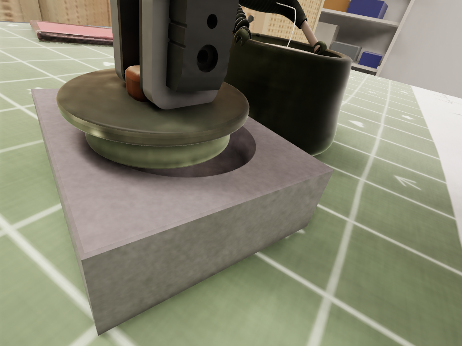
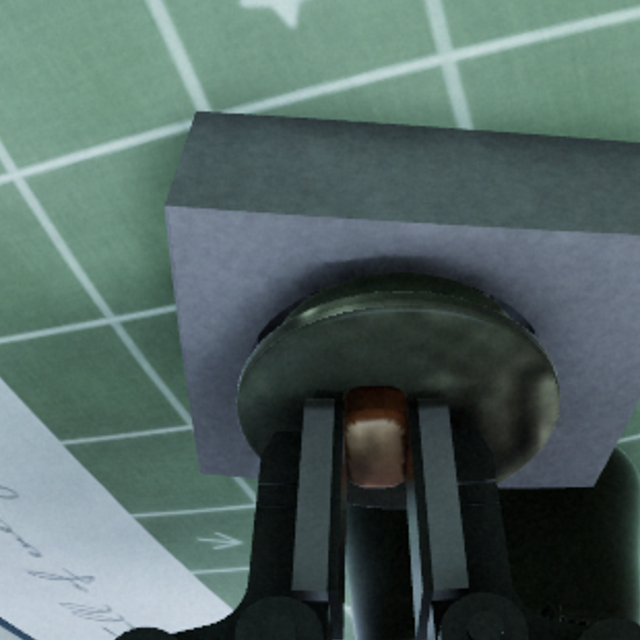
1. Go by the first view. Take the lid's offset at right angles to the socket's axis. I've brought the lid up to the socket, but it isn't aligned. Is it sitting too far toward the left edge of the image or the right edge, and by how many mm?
The left edge, 6 mm
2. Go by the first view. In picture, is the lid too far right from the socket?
No
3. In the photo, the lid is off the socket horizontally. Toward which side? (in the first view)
The left side
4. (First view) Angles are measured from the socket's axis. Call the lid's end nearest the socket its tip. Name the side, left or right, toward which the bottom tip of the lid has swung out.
right
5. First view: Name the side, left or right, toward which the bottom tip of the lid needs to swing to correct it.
left
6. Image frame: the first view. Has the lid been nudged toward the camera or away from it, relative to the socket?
Toward it
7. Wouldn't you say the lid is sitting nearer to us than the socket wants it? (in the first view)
Yes
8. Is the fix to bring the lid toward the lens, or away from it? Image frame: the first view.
Away from the lens, 4 mm.
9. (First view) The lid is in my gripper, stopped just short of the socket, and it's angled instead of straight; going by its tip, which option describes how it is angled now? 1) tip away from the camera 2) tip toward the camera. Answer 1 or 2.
1
